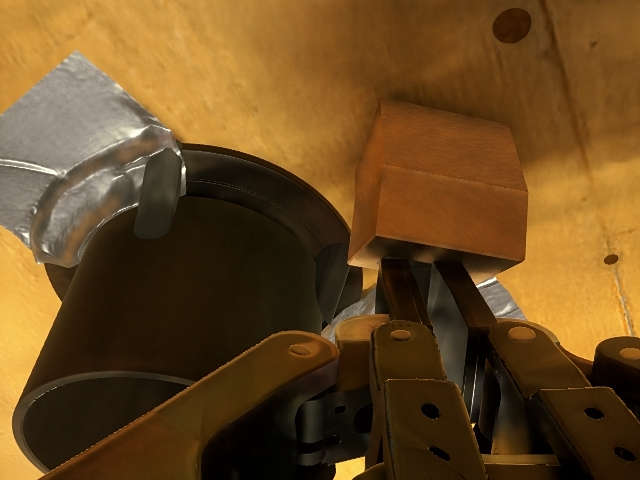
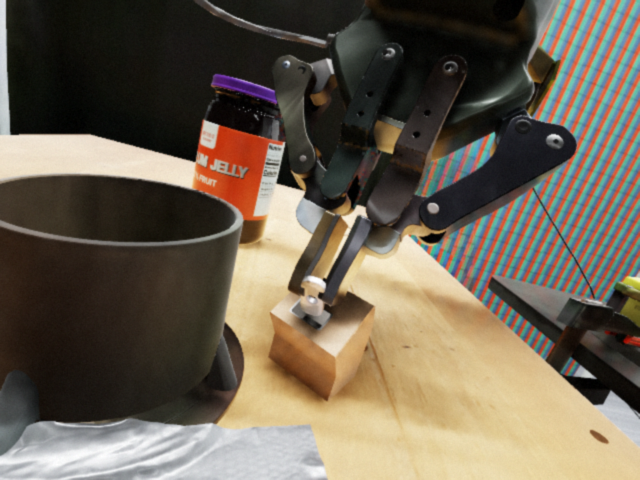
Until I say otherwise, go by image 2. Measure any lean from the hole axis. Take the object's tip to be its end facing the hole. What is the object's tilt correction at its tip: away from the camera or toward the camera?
The tip needs 3.4° toward the camera.

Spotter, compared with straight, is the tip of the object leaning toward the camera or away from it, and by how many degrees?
Away from the camera, 3.4°

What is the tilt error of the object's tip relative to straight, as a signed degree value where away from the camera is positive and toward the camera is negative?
+3.4°

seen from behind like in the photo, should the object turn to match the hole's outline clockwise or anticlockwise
clockwise

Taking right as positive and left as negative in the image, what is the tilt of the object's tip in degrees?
-5.5°
